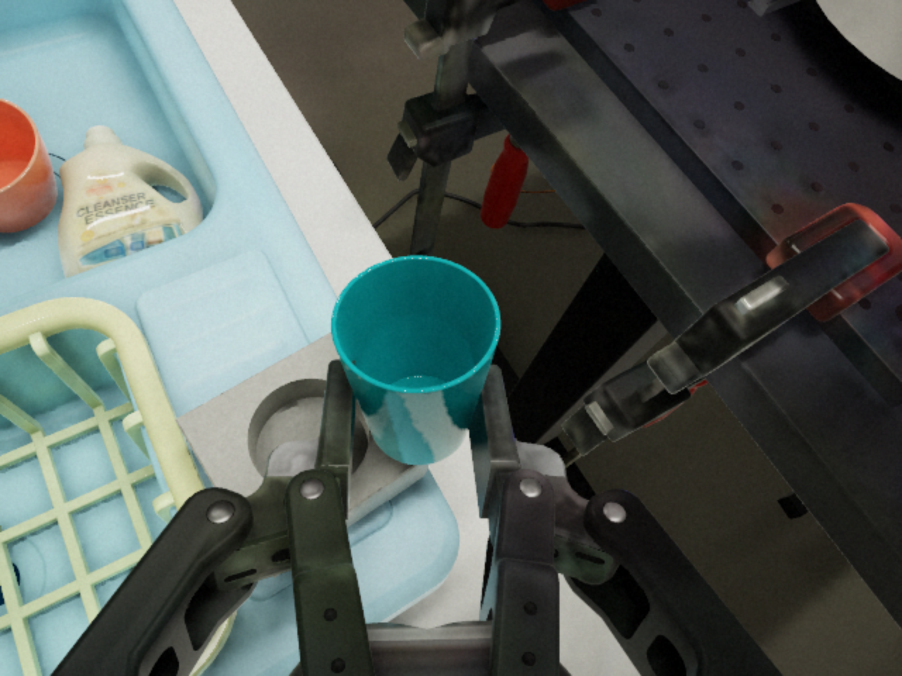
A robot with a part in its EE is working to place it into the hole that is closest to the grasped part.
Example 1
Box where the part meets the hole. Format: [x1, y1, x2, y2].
[140, 120, 670, 650]
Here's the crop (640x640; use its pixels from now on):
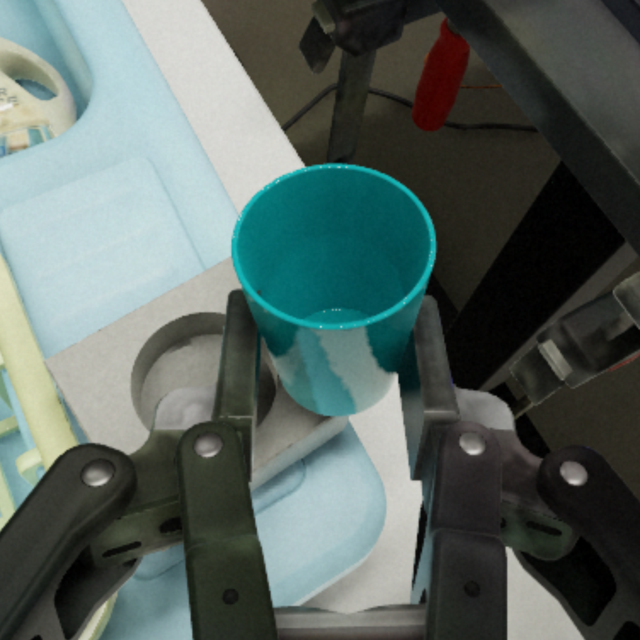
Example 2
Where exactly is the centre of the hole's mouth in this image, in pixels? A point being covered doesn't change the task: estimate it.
(205, 379)
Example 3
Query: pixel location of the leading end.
(338, 361)
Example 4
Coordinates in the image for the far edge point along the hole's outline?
(210, 312)
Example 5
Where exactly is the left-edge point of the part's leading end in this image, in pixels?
(277, 363)
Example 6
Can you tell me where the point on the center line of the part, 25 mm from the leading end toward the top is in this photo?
(336, 311)
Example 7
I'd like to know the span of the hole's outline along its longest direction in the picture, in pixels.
149
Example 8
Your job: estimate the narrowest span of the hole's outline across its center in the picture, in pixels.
138
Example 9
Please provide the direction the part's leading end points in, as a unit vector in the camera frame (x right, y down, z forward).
[-0.02, 0.56, 0.83]
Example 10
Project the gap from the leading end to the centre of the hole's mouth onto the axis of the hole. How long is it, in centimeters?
0.51 cm
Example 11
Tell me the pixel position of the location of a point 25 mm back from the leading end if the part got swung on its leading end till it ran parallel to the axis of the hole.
(348, 329)
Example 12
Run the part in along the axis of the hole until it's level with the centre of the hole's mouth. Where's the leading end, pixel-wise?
(336, 367)
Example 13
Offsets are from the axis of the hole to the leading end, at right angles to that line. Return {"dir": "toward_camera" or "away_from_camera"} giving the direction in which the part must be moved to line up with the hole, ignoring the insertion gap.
{"dir": "toward_camera"}
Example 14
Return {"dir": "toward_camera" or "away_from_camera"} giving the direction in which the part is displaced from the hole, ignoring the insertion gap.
{"dir": "away_from_camera"}
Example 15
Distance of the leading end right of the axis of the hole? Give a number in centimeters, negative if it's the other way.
3.36
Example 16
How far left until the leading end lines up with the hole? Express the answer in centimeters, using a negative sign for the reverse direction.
3.36
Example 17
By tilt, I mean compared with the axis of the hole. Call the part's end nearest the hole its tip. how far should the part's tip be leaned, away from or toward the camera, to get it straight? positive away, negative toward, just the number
+10°
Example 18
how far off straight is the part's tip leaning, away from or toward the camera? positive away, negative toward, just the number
-10°
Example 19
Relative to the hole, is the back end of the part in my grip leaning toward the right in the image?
No
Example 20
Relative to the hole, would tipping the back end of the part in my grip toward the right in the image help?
Yes
